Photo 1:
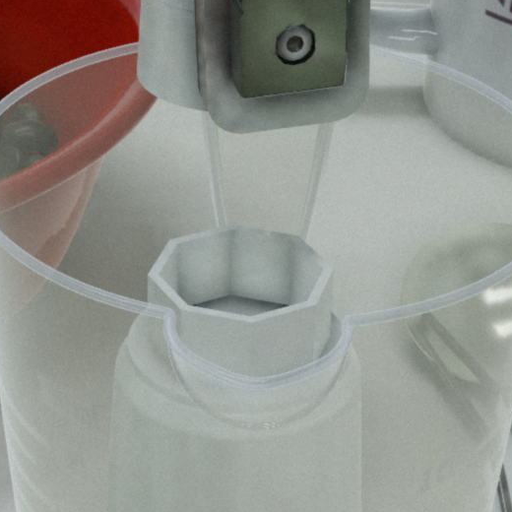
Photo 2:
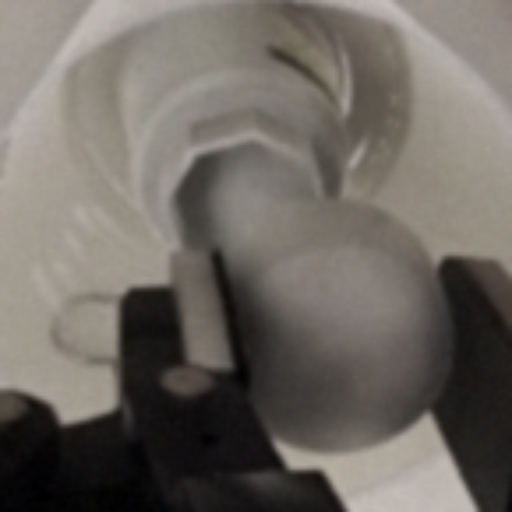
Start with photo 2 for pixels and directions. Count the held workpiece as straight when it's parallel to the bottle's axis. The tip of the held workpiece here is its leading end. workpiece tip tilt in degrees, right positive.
-4.3
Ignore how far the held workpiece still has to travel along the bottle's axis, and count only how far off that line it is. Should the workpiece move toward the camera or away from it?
toward
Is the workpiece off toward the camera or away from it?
away
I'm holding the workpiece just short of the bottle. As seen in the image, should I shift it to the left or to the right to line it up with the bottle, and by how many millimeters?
To the left, 8.4 mm
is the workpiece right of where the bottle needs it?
yes
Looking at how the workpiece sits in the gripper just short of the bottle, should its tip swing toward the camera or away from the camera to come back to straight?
Its tip should swing 2.7° toward the camera.
